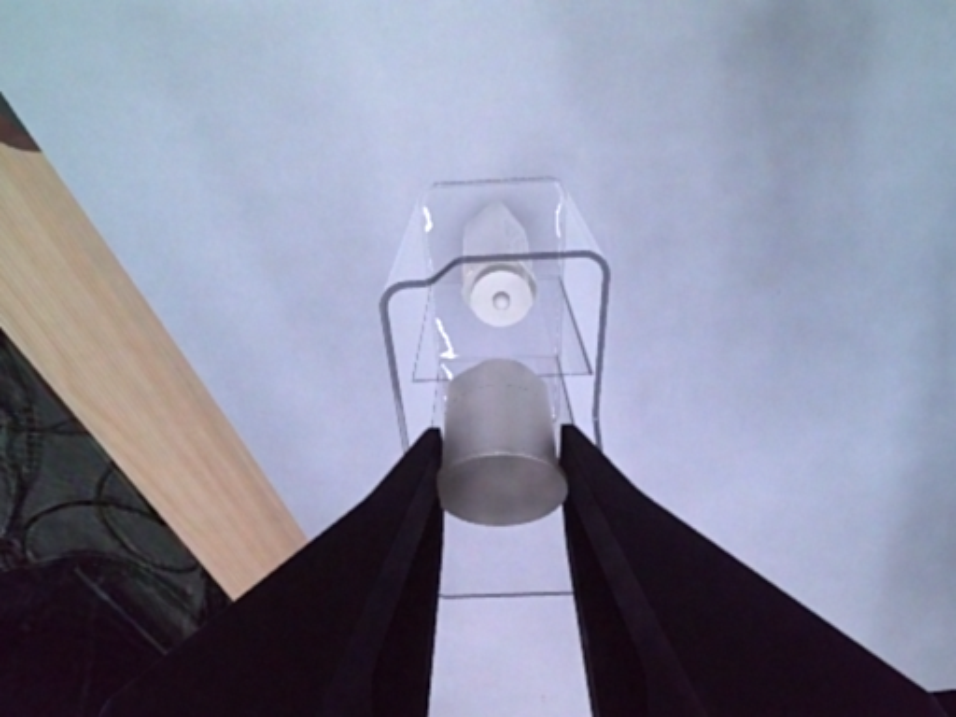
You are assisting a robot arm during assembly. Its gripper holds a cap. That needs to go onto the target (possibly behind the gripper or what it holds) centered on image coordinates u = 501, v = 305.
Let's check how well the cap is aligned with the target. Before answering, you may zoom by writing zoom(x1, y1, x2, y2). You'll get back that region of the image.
zoom(370, 260, 620, 510)
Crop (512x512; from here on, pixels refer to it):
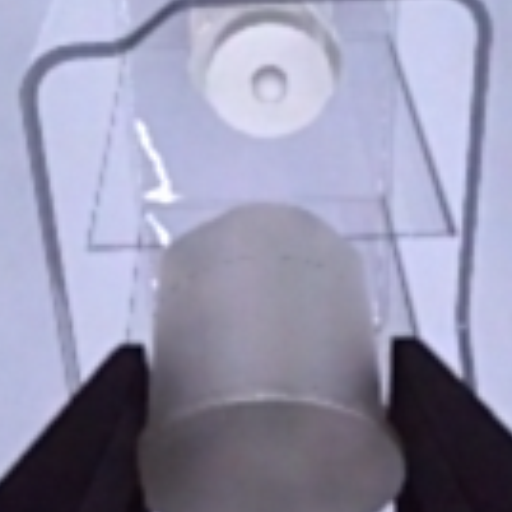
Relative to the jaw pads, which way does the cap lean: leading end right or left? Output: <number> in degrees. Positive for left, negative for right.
0
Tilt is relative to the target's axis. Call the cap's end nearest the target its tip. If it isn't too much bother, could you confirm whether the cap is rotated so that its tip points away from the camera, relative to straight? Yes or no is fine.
No
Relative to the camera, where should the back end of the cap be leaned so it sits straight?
Toward the camera
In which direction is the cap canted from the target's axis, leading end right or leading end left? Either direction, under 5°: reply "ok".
ok
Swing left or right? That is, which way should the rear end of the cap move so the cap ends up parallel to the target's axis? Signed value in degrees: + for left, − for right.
-1
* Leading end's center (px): x=261, y=278
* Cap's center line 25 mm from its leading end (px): x=267, y=468
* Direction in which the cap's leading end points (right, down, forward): [0.00, -0.70, 0.72]
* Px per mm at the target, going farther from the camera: 6.0
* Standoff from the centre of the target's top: 46.9 mm
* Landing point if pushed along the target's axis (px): x=253, y=95
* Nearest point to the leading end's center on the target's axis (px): x=283, y=275
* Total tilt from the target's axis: 12°
